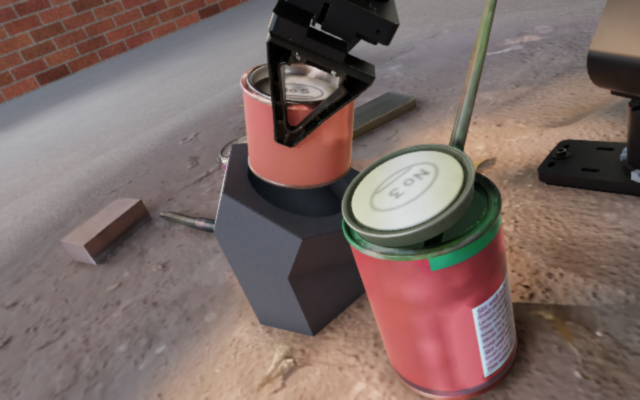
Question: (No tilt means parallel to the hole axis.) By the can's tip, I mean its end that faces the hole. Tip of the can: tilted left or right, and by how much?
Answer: Right by 15.3°
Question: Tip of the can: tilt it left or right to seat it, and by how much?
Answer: Left by 15.3°
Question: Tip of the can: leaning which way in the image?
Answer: Right
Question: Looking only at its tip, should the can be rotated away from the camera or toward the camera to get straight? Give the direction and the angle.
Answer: Toward the camera, 2.3°
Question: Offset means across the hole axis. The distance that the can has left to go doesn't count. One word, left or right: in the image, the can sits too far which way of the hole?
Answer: left
